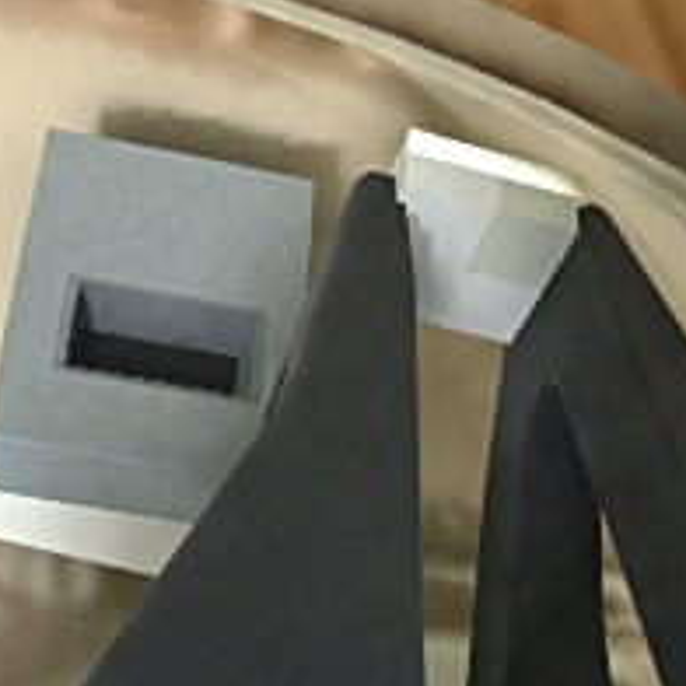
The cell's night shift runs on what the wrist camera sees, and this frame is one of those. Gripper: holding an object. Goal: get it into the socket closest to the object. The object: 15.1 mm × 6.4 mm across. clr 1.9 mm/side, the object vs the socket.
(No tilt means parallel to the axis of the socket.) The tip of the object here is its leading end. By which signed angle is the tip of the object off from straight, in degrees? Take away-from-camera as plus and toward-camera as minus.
-4.7°

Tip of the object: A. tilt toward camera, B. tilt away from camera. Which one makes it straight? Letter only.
B

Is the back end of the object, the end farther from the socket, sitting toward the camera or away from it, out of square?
Away from it

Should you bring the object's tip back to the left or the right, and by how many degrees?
The left, 2.1°

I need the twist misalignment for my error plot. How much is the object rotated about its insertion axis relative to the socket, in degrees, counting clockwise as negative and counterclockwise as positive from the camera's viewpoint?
-4.3°

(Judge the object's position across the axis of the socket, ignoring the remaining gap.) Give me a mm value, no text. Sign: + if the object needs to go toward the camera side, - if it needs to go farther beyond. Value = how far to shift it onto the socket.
-0.8

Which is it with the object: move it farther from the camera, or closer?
Move it farther from the camera, 0.8 mm.

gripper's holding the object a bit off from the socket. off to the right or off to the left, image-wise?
to the right

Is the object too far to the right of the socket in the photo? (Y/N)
Y

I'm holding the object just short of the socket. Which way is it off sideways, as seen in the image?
Right.
